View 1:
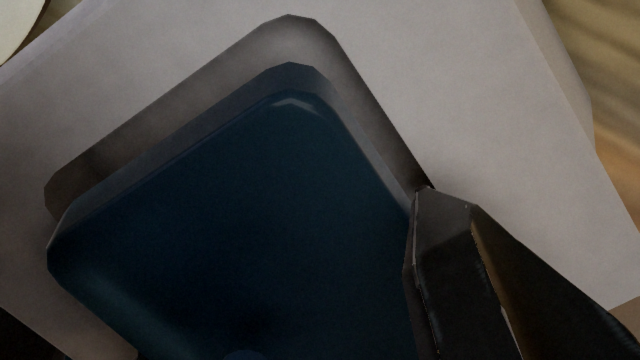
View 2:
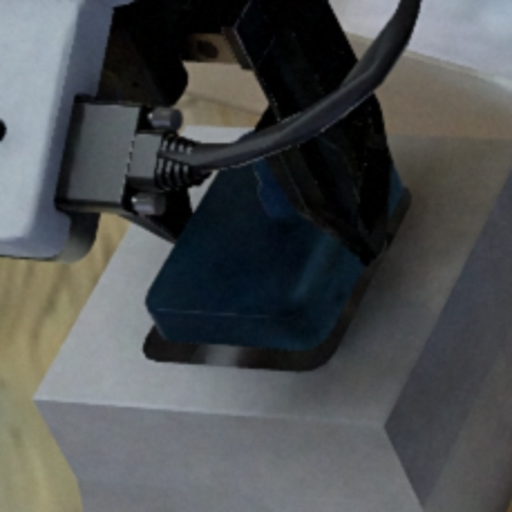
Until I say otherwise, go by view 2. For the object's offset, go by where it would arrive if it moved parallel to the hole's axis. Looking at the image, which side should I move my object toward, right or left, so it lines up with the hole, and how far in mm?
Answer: Left, 2 mm

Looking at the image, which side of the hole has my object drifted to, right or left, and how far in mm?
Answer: Right, 2 mm

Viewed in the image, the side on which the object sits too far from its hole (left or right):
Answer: Right
